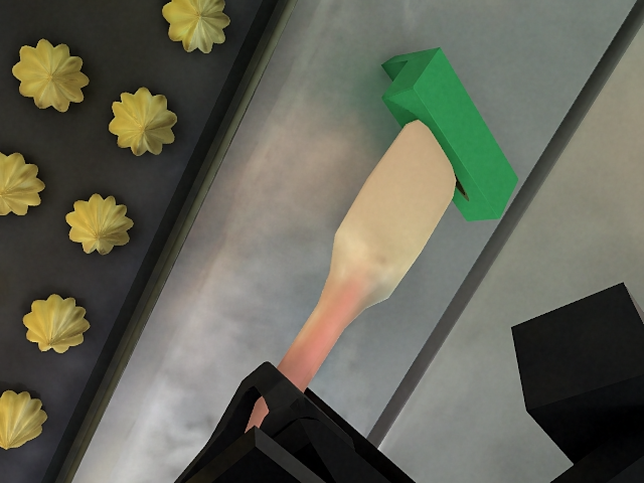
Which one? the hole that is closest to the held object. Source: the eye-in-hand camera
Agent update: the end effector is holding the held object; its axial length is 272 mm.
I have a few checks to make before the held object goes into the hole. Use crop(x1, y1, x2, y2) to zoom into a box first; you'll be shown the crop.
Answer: crop(210, 60, 610, 460)
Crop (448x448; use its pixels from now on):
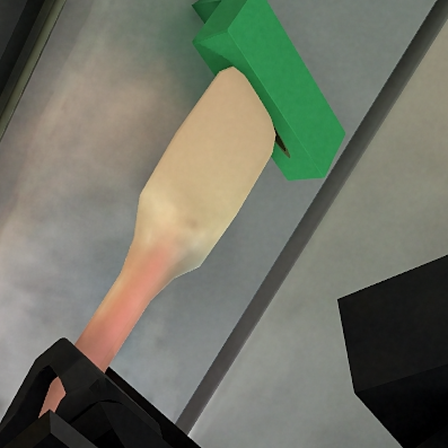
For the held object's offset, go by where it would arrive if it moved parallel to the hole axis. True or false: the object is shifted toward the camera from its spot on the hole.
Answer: True
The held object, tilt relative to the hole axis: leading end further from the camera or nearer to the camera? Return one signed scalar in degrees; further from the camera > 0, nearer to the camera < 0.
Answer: 1
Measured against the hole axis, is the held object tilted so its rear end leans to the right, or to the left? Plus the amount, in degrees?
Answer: Left, 1°
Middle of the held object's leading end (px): [257, 97]
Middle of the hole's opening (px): [261, 114]
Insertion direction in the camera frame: [0.50, -0.75, 0.43]
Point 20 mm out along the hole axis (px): [244, 143]
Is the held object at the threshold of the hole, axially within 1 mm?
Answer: Yes
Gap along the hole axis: 0.5 mm
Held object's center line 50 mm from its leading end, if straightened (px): [211, 175]
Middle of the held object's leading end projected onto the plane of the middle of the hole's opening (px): [258, 96]
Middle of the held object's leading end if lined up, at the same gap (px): [260, 115]
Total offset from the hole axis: 11.2 mm
